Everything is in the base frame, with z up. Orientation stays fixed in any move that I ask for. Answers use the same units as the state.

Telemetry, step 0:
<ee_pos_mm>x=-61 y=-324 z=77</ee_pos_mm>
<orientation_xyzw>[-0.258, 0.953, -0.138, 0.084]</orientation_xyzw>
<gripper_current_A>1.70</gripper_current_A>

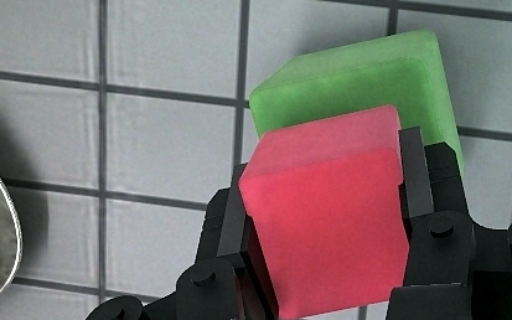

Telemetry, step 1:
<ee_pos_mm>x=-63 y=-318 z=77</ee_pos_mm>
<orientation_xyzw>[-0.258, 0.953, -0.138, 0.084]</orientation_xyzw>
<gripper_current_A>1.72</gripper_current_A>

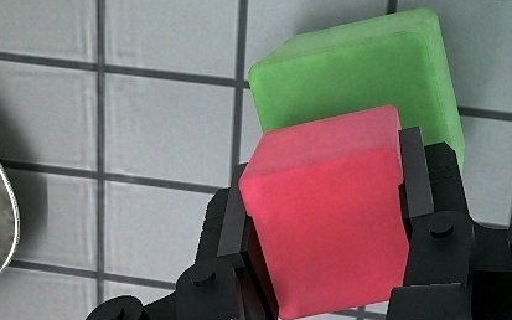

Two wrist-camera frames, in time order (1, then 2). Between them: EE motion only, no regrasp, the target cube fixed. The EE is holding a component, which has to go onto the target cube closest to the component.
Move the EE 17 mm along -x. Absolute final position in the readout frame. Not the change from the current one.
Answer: x=-80 y=-318 z=77
